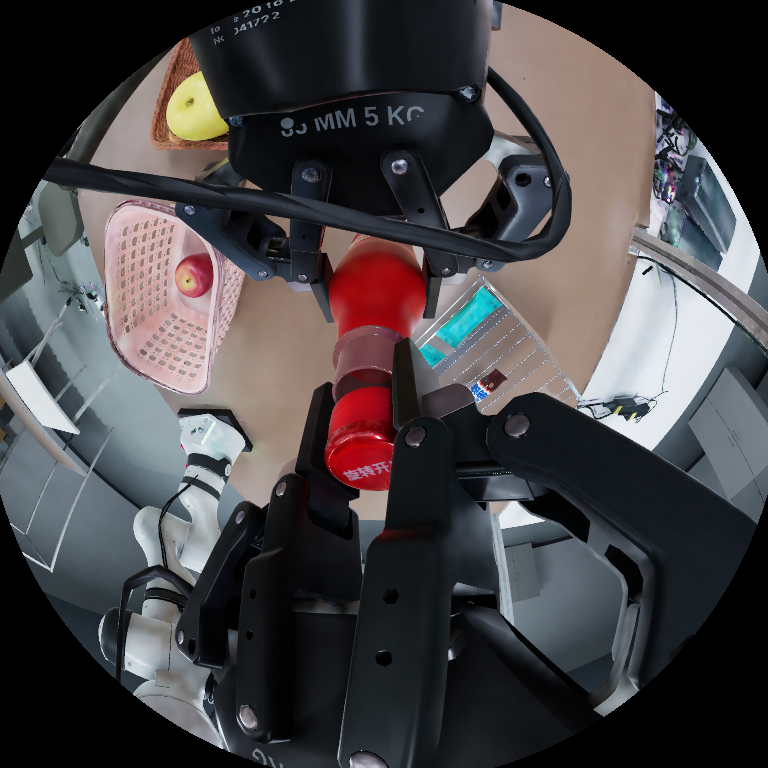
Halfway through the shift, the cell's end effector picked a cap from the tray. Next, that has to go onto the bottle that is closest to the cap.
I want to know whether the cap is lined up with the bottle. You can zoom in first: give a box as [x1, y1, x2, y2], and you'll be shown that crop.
[300, 330, 480, 510]
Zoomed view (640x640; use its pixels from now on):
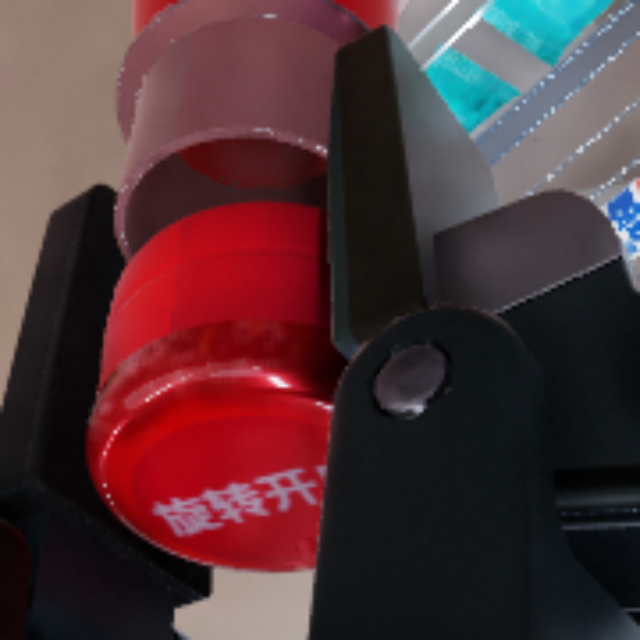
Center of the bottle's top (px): (248,236)
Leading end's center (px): (269,320)
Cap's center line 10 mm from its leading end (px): (265,406)
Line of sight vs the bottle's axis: 45°
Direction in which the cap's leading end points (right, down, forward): [0.01, -0.61, 0.79]
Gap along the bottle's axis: 3 mm
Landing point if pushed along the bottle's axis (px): (270,296)
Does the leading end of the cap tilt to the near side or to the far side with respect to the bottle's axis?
Far side
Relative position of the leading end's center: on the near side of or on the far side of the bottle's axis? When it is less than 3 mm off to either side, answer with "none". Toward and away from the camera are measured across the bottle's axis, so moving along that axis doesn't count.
Far side
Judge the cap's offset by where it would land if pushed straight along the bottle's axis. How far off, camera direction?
8 mm too far from the camera.
